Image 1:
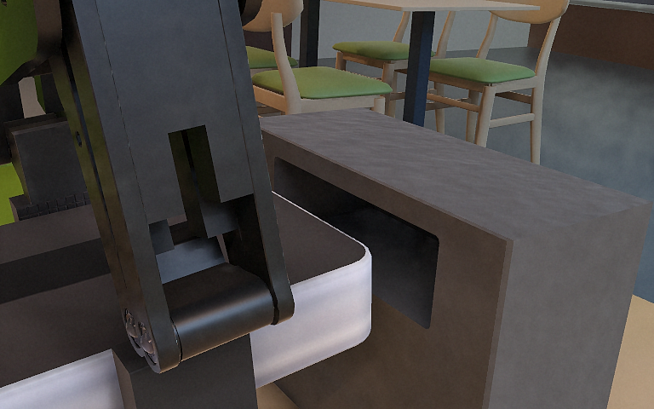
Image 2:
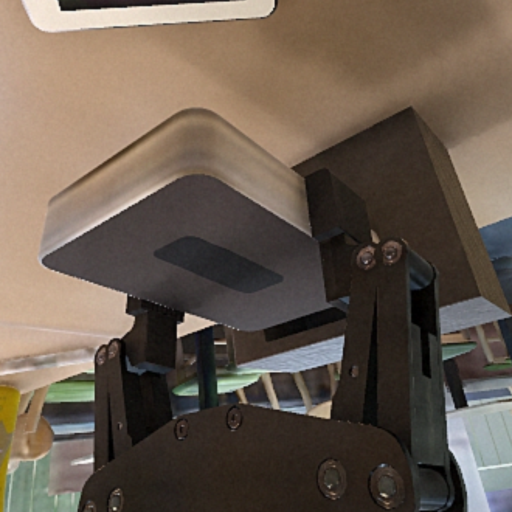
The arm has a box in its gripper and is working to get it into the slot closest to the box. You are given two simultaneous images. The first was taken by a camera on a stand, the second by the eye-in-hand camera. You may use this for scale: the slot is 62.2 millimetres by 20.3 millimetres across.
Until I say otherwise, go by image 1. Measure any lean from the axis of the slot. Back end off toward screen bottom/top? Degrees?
Toward screen bottom, 4°
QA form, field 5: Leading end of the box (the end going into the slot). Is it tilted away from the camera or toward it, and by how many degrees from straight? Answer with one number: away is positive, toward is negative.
-2°
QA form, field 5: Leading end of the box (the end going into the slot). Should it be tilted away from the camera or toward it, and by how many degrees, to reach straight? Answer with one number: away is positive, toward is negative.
2°
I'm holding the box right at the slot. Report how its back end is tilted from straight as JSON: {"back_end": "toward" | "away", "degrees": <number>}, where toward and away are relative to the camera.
{"back_end": "away", "degrees": 2}
